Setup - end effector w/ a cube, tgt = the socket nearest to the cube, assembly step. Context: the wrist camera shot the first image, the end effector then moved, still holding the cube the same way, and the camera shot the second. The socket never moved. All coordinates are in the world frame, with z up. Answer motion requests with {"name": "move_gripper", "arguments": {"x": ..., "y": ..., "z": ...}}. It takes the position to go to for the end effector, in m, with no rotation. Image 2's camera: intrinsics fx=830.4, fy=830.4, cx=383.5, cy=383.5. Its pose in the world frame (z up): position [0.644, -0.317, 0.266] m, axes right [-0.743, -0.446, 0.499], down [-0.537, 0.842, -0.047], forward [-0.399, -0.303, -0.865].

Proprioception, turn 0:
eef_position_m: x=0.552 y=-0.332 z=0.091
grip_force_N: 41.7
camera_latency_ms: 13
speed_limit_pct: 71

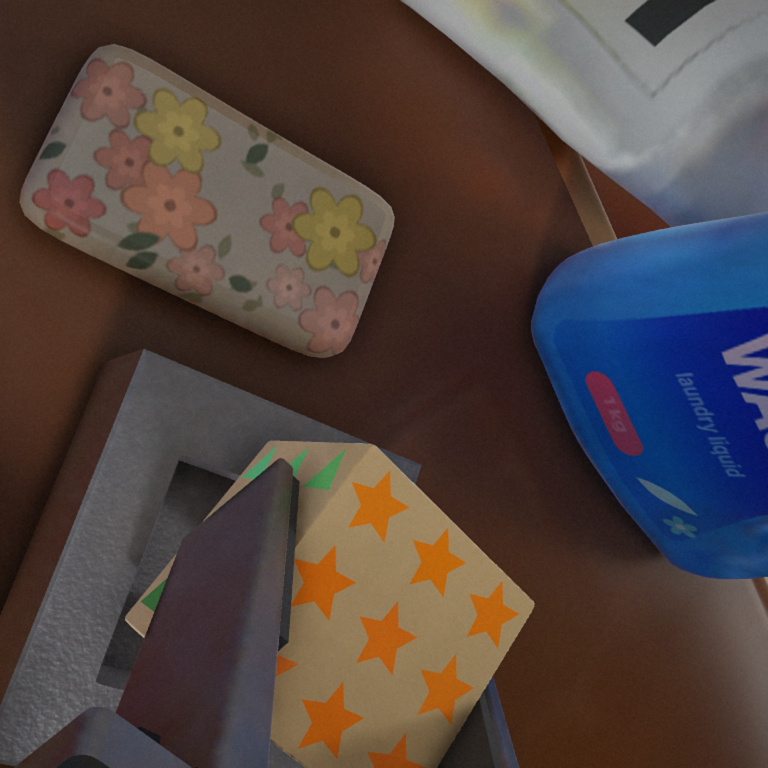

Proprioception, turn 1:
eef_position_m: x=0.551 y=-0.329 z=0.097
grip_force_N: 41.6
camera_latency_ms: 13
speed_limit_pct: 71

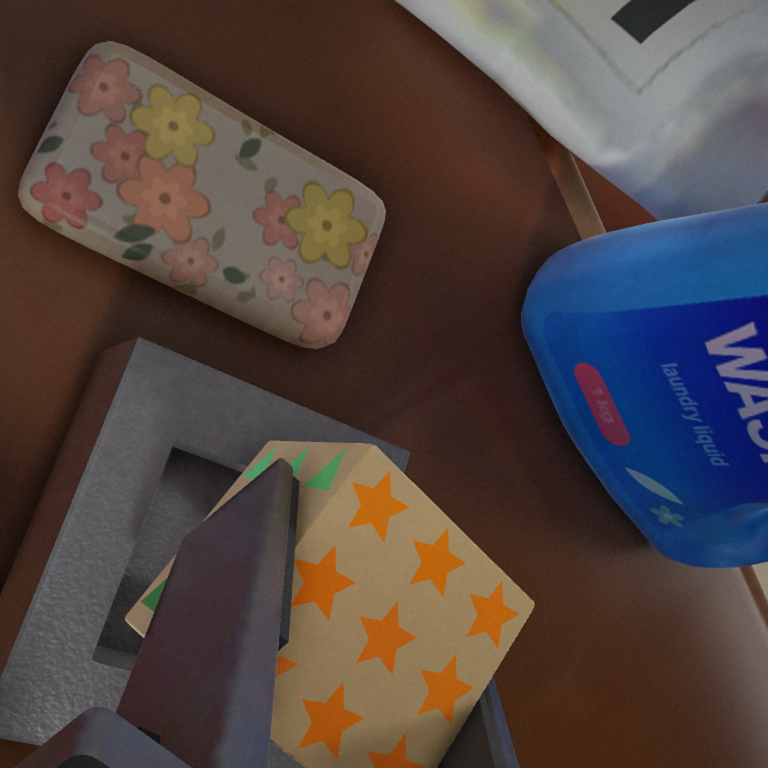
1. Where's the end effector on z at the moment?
0.097 m
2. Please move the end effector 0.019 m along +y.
{"name": "move_gripper", "arguments": {"x": 0.551, "y": -0.310, "z": 0.097}}
